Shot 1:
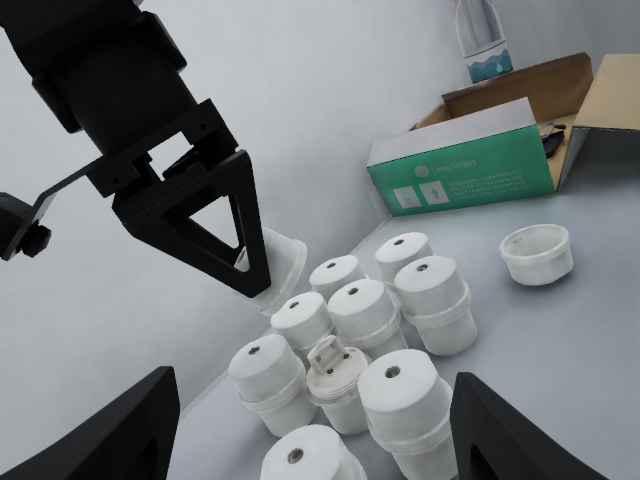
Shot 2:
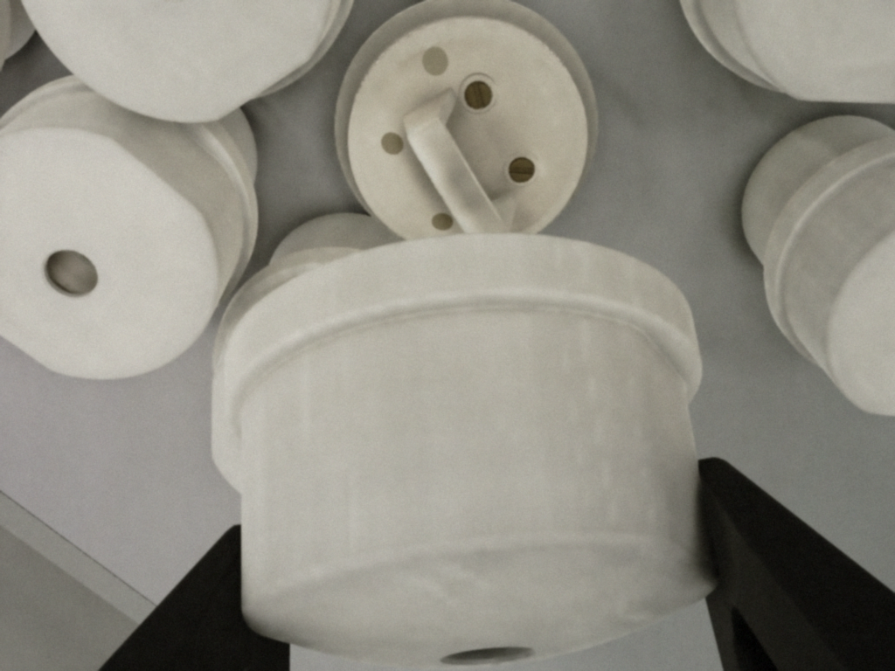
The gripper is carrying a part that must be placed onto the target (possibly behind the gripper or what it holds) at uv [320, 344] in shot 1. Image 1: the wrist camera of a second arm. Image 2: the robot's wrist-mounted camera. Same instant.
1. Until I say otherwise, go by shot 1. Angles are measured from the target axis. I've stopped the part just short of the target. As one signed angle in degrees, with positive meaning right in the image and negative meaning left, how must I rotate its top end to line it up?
32.7°
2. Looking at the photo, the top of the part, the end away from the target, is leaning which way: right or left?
left
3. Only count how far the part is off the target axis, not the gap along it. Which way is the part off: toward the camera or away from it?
Away from the camera, 2.1 mm.
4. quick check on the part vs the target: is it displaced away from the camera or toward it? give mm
away from the camera, 2.1 mm
